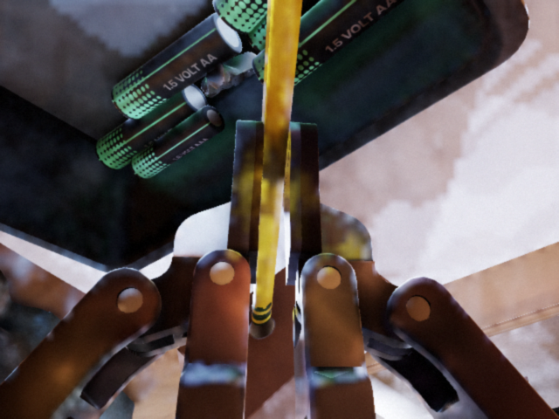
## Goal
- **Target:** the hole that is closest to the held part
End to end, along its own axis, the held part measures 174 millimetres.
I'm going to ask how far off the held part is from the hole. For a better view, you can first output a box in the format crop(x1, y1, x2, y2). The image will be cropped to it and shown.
crop(200, 260, 300, 360)
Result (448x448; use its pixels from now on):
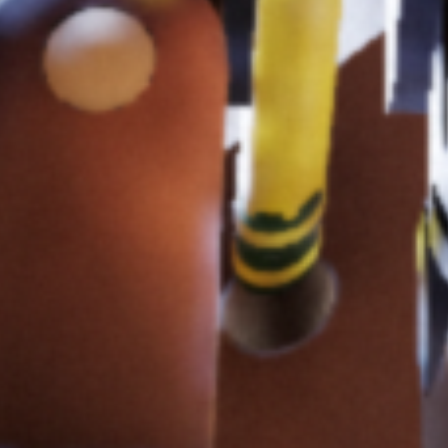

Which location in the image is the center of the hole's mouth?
[278, 301]

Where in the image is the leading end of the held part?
[278, 267]

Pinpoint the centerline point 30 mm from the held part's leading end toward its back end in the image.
[292, 75]

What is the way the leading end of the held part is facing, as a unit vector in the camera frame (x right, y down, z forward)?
[-0.06, 0.66, 0.75]

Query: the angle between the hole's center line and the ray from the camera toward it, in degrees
31 degrees

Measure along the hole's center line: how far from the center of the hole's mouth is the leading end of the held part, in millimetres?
3 mm

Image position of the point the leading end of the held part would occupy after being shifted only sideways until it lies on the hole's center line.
[279, 285]

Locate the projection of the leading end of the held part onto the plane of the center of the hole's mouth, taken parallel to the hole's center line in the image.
[277, 283]

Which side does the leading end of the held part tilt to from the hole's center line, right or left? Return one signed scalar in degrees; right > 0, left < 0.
0

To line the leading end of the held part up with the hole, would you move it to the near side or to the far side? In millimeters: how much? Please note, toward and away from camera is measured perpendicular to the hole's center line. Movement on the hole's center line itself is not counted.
Near side, 2 mm

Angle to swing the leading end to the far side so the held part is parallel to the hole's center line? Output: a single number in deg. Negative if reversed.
-3

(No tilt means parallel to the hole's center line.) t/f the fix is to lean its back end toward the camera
false

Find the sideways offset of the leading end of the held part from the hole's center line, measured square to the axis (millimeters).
2 mm
